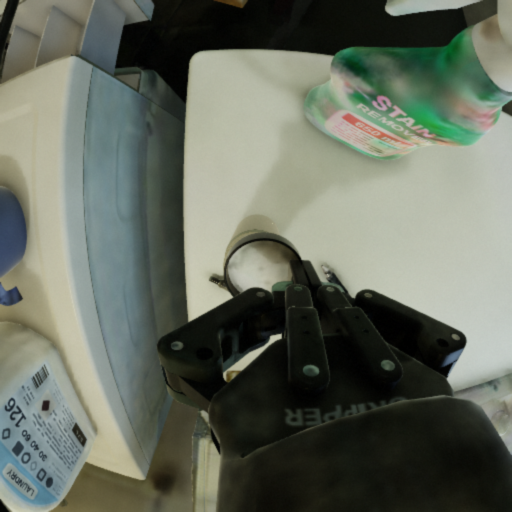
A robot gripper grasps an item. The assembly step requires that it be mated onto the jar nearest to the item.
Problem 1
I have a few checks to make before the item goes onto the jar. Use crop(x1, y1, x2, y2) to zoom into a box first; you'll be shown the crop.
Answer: crop(200, 200, 340, 340)
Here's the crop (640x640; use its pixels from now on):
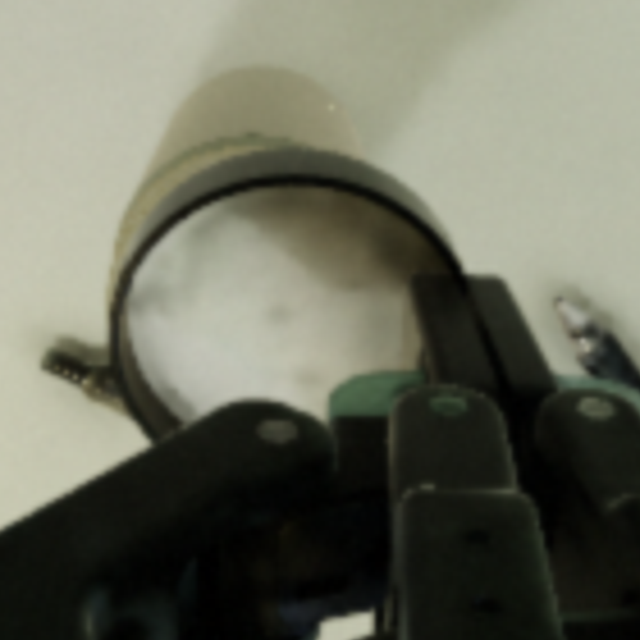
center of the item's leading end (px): [292, 309]
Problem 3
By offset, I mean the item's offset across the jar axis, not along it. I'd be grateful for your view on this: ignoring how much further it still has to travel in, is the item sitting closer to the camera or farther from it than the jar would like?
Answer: closer
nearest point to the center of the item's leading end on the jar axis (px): [250, 321]
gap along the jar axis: 0.0028 m
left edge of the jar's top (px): [105, 313]
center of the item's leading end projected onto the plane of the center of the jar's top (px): [291, 303]
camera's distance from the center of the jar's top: 18.1 cm
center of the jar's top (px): [250, 315]
